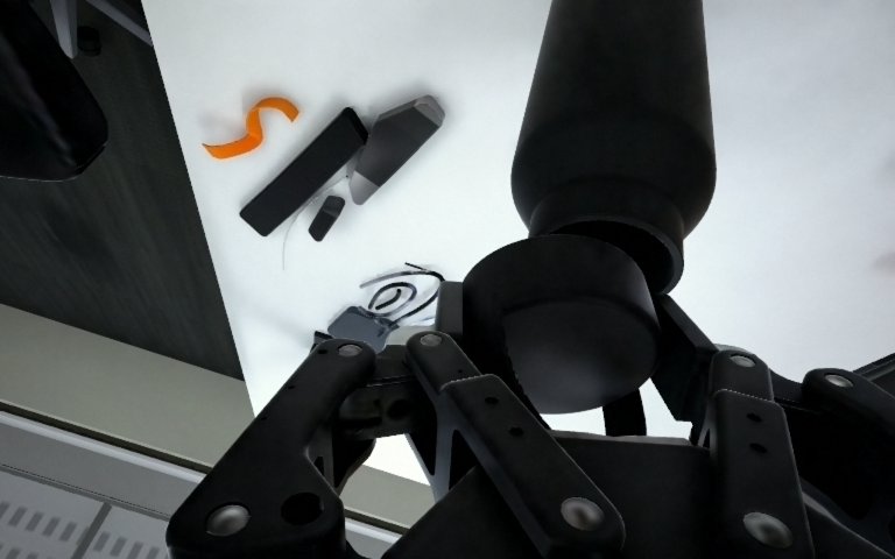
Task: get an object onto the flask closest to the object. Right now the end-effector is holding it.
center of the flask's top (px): [600, 267]
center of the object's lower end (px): [549, 303]
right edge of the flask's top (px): [683, 276]
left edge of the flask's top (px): [523, 259]
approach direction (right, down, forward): [0.24, -0.79, 0.56]
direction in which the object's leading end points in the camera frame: [0.04, -0.71, 0.70]
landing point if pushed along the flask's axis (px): [556, 258]
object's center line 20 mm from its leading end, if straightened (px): [541, 357]
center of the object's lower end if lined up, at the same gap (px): [596, 314]
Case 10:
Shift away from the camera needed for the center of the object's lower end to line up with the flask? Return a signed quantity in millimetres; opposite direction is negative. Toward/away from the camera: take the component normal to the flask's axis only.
2
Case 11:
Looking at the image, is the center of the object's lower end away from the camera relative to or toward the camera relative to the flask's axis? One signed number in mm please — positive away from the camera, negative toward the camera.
-2
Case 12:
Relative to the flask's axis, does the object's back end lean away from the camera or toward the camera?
toward
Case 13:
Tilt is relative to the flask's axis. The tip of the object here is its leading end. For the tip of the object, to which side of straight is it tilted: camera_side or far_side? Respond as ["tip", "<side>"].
["tip", "far_side"]
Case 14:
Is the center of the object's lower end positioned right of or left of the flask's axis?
left
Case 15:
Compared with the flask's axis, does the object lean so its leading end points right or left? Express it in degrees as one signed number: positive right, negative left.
-12
